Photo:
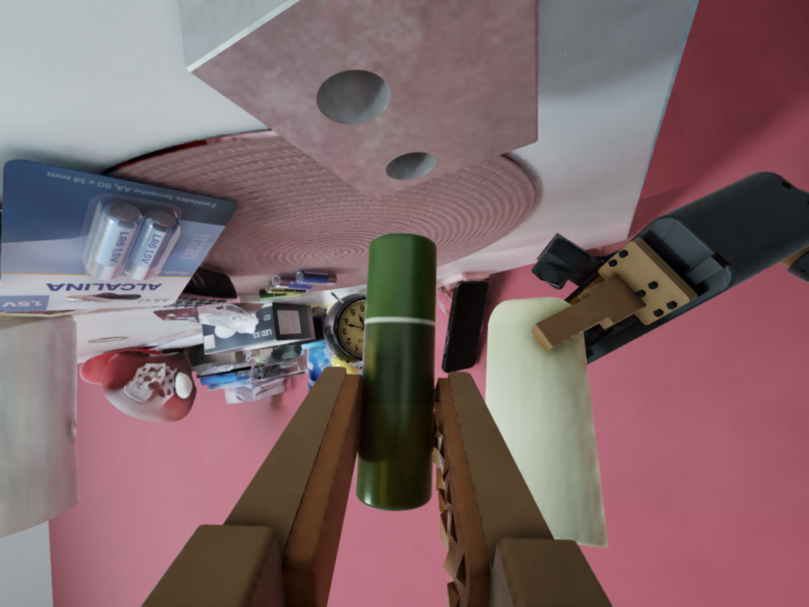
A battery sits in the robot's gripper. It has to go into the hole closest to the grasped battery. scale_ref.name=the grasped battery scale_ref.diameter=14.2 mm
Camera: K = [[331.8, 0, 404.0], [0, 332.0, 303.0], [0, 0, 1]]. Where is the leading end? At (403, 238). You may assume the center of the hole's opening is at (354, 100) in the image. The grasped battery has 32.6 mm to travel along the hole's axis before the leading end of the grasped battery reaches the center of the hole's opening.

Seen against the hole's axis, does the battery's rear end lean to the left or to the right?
left
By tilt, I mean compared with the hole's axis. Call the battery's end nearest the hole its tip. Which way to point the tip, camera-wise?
Toward the camera.
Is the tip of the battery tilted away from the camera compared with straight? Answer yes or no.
yes
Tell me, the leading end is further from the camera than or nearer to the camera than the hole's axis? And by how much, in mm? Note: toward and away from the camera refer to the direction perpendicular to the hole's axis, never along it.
0.1 mm further
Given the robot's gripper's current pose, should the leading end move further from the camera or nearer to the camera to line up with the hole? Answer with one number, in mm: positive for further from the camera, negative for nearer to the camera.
-0.1
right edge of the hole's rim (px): (390, 93)
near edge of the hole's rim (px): (347, 70)
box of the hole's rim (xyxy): [316, 69, 390, 124]
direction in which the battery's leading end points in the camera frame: [0.03, -0.98, 0.18]
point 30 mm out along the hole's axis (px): (376, 230)
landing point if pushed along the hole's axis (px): (378, 96)
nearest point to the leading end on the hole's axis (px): (378, 242)
